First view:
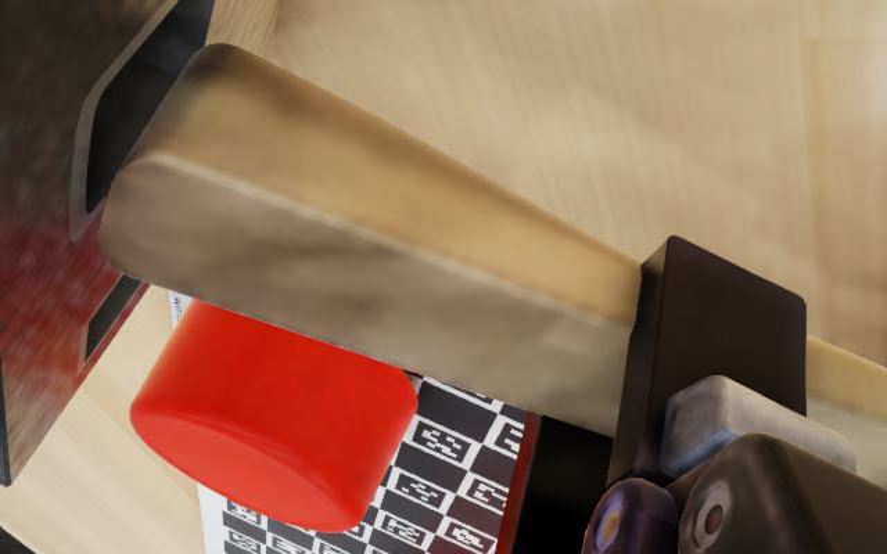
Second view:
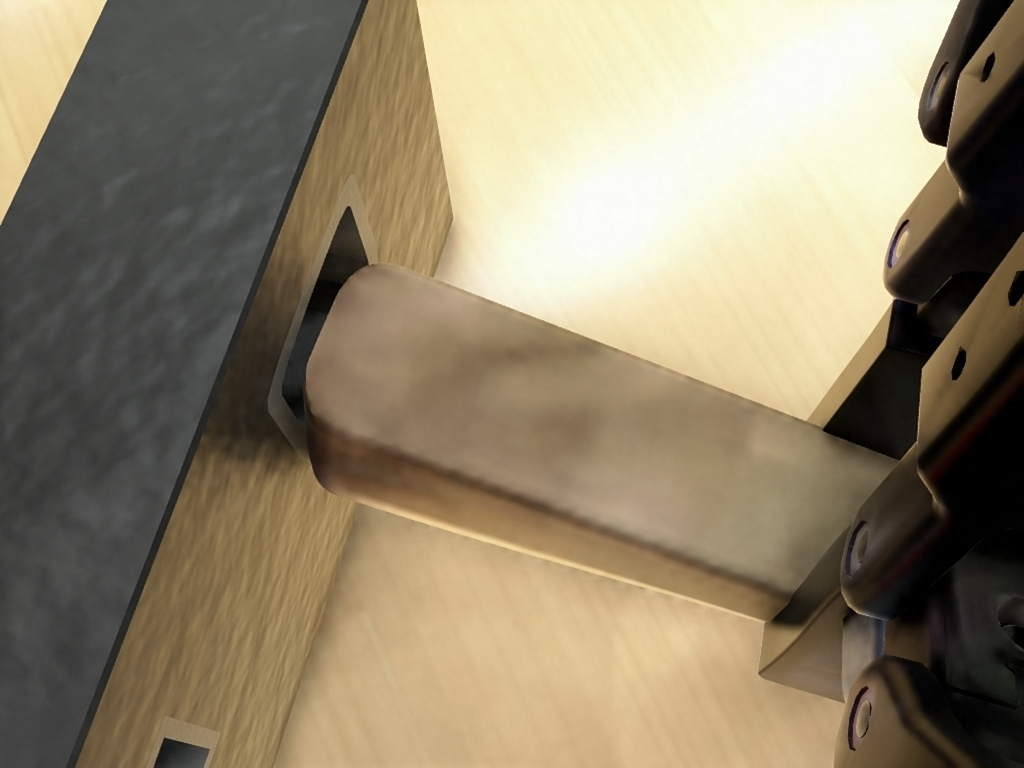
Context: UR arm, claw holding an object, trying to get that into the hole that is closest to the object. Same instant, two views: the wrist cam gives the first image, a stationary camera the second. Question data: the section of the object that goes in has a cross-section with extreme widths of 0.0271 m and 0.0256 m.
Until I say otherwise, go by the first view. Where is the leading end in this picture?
(145, 136)
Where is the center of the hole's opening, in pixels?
(153, 87)
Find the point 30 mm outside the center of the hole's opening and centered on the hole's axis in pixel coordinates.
(367, 211)
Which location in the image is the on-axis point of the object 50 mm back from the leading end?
(491, 313)
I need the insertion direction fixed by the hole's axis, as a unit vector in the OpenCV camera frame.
[-0.86, -0.50, -0.10]
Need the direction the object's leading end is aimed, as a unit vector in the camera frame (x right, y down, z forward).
[-0.88, -0.45, -0.15]
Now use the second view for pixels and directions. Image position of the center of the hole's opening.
(333, 334)
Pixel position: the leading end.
(321, 375)
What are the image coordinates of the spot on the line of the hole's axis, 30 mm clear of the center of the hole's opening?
(547, 386)
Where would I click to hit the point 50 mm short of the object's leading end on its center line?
(690, 482)
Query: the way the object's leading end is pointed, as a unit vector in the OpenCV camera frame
[-0.96, -0.27, 0.07]
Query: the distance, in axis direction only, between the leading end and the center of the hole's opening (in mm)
1.1 mm
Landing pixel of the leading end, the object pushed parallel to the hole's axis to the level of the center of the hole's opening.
(313, 373)
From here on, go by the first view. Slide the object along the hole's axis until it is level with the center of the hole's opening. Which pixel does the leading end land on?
(137, 131)
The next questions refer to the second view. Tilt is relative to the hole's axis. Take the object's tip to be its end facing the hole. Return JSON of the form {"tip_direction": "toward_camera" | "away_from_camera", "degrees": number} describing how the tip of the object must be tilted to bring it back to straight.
{"tip_direction": "away_from_camera", "degrees": 3.3}
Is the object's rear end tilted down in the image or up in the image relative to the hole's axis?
down
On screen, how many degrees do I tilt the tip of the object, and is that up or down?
2.1°, down
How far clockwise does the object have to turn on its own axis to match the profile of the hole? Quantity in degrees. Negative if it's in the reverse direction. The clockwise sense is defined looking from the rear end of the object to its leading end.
-9.5
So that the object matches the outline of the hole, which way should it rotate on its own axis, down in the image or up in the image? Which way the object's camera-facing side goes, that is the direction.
down
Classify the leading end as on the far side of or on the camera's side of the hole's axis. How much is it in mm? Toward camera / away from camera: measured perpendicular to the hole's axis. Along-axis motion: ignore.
camera's side, 4.6 mm
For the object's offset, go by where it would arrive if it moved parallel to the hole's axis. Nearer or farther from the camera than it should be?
nearer
